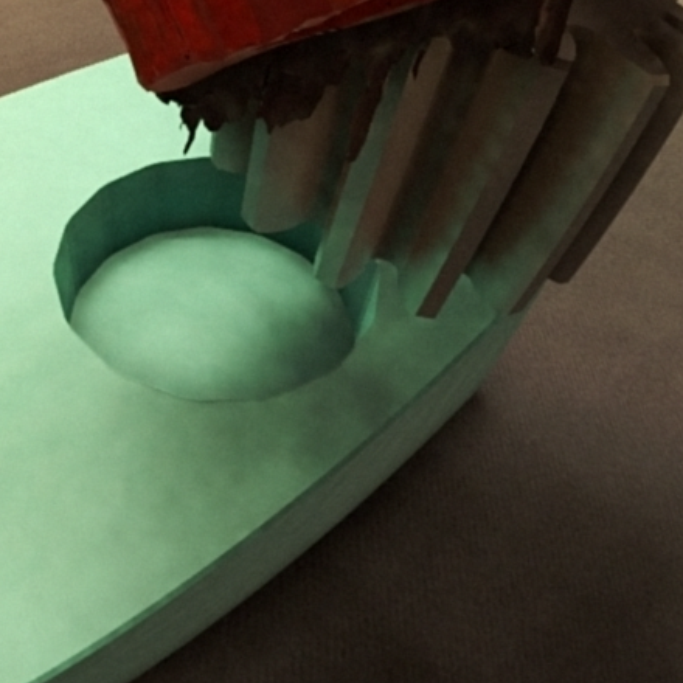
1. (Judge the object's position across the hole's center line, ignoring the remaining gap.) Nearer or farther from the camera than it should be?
nearer
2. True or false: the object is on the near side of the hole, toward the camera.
True
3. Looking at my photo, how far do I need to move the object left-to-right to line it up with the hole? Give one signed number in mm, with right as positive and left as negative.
-19.5 mm
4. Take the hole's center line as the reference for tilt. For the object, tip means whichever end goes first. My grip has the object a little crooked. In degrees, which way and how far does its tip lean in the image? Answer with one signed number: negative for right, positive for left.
2°
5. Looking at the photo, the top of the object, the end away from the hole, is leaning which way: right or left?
right
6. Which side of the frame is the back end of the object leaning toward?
Right
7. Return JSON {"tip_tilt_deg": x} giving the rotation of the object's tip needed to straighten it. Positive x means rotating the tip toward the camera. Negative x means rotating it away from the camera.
{"tip_tilt_deg": 4}
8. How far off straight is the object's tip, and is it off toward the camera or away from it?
4°, away from the camera
